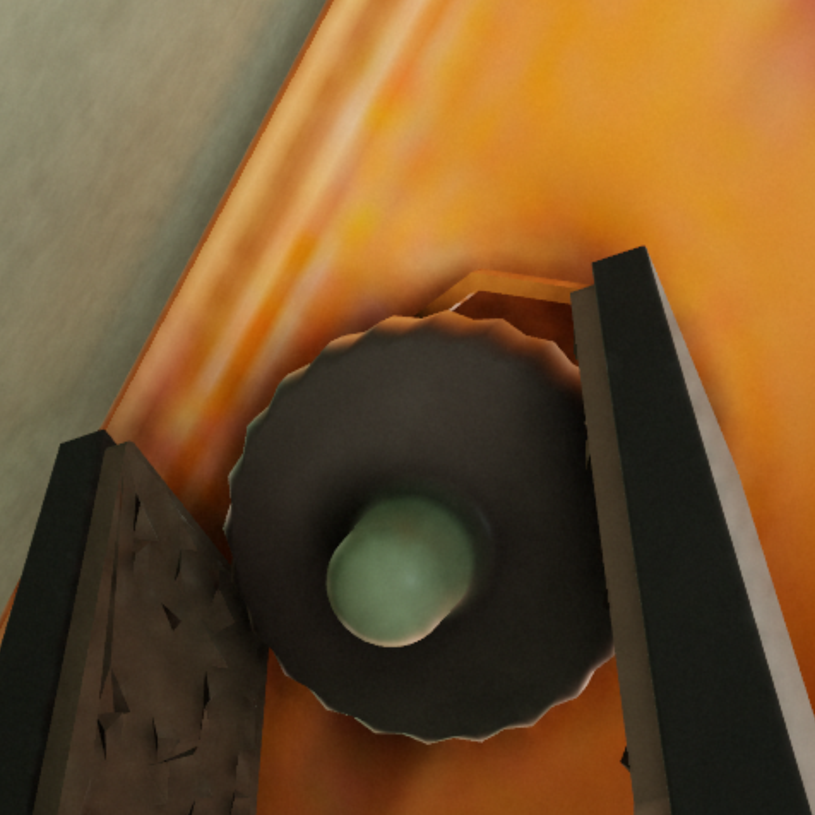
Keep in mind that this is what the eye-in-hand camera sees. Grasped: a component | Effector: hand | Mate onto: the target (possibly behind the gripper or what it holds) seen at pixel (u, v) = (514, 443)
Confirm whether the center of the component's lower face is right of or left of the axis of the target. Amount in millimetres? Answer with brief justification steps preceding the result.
Leading end at [449, 516], target at [514, 443]
Gap along the axis ≈ 3.1 mm
Pushed straight on, it lands at [455, 509]
Its miss has a component of 59.1 px left
Scale that way ≈ 11.29 px/mm
Offset = 59.1 / 11.29 = 5.2 mm
=> left, 5.2 mm
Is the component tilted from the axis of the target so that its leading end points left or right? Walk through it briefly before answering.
Leading end at [449, 516]
20 mm back along its center line: [393, 579]
If it were straight, that would be at [405, 572]
The difference has a component of 12.4 px left
At about 13.3 px/mm, that's 12.4 / 13.3 = 0.9 mm
Its tail end leans asin(0.9 / 20) = 3° that way, so its leading end points right
=> right
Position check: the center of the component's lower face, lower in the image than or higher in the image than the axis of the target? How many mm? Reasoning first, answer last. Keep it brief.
Leading end at [449, 516], target at [514, 443]
Gap along the axis ≈ 3.1 mm
Pushed straight on, it lands at [455, 509]
Its miss has a component of 67.0 px down in the image
Scale that way ≈ 11.2 px/mm
Offset = 67.0 / 11.2 = 6.0 mm
=> lower, 6.0 mm
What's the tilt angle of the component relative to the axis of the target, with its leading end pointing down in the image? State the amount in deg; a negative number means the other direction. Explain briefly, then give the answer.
Leading end at [449, 516]
20 mm back along its center line: [393, 579]
If it were straight, that would be at [405, 572]
The difference has a component of 7.2 px down in the image
At about 13.16 px/mm, that's 7.2 / 13.16 = 0.5 mm
Its tail end leans asin(0.5 / 20) = 1° that way, so its leading end points up in the image
=> -1
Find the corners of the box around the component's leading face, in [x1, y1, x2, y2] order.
[251, 308, 658, 713]
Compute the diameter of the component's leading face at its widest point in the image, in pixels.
416 px
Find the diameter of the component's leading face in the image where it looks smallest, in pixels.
393 px
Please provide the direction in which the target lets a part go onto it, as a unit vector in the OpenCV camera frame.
[0.16, -0.17, 0.97]
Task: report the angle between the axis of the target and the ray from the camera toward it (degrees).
12°
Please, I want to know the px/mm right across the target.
11.4
